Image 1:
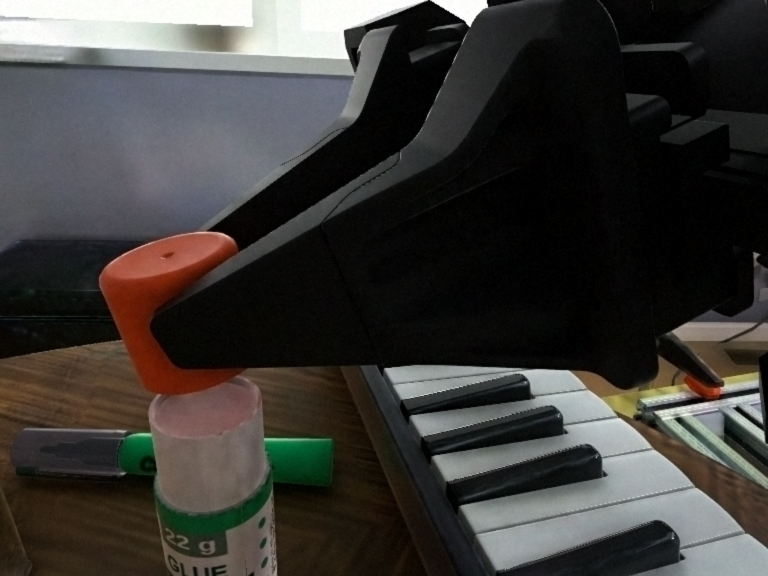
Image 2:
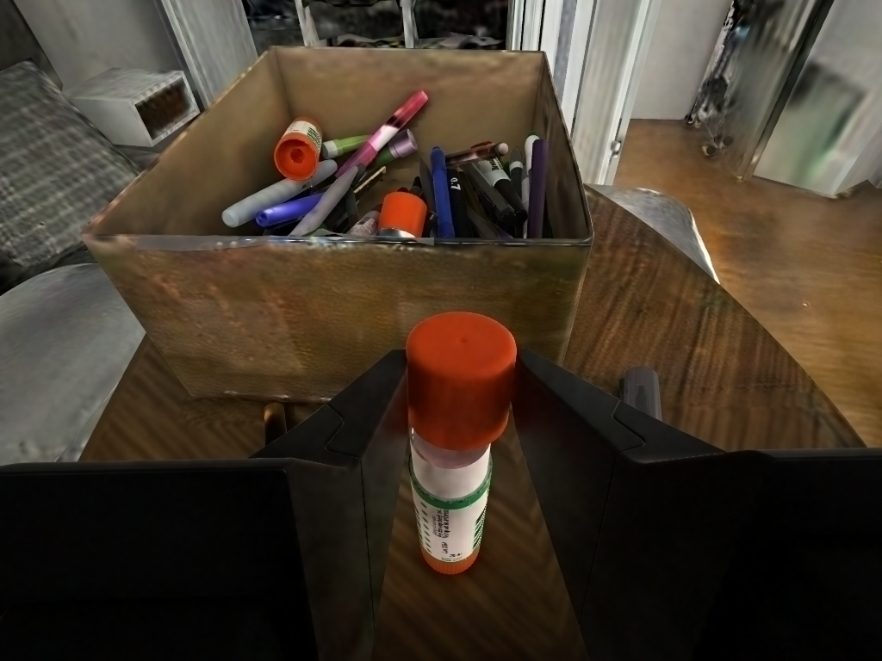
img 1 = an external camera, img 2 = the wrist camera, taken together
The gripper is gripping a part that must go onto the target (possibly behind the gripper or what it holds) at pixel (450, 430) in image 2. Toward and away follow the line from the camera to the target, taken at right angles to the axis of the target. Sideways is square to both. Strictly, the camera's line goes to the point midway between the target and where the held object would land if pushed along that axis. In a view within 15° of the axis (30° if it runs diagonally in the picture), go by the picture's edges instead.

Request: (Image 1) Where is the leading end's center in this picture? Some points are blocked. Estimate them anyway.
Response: (204, 356)
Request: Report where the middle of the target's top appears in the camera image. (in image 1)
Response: (206, 402)
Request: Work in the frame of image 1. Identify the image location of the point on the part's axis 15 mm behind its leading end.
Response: (181, 293)
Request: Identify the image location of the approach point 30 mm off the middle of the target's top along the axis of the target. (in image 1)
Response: (192, 273)
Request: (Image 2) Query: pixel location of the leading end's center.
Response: (457, 411)
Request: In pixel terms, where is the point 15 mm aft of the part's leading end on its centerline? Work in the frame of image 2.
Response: (460, 367)
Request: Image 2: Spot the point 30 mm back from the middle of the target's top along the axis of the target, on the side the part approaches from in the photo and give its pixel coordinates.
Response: (450, 363)
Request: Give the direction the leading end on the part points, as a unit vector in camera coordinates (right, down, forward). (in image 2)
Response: [-0.01, 0.81, 0.59]
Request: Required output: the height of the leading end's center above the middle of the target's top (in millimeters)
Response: 10
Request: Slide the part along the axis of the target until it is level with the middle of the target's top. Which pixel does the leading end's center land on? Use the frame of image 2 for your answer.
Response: (457, 431)
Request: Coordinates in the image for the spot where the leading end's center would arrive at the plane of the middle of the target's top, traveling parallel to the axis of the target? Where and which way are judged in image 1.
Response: (209, 397)
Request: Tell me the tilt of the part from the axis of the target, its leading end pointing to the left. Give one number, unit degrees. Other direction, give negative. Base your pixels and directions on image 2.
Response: 1
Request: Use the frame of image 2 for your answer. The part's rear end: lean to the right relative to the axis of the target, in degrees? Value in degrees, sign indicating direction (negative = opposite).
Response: 1
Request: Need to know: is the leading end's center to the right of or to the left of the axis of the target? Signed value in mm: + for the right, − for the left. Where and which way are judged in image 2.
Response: 2
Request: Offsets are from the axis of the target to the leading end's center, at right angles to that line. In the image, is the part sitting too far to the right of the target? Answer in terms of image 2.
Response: Yes
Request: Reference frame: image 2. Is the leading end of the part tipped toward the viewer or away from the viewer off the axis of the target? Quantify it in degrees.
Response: 12° toward
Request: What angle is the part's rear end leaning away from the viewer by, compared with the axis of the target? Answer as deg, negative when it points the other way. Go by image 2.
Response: 12
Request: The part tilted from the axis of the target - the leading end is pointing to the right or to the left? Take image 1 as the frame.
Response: Right
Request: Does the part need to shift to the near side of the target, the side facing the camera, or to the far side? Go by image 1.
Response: near
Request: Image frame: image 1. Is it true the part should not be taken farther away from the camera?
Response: Yes
